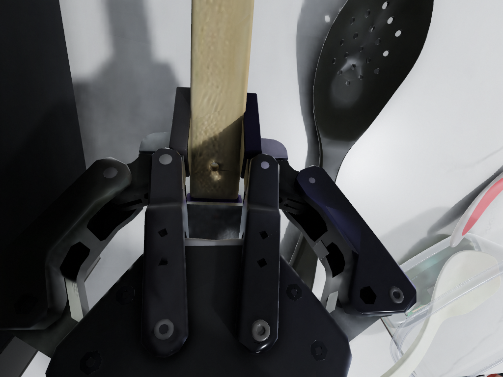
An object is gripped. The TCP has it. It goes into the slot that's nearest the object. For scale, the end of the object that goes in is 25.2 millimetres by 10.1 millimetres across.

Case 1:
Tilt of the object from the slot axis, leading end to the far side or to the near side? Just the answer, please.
far side
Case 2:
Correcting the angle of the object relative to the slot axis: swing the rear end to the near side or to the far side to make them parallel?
far side
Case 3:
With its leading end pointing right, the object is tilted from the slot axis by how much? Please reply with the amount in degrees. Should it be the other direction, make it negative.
0
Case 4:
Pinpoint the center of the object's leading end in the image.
[214, 195]
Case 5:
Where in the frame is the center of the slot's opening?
[214, 197]
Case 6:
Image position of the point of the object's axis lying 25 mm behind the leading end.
[216, 151]
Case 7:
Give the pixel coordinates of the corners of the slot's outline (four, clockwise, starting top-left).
[190, 193], [238, 194], [240, 202], [188, 201]
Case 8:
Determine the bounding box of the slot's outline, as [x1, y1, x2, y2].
[188, 193, 240, 202]
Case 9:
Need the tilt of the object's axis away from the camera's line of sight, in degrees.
61 degrees
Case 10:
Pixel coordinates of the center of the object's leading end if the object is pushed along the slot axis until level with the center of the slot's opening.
[214, 197]
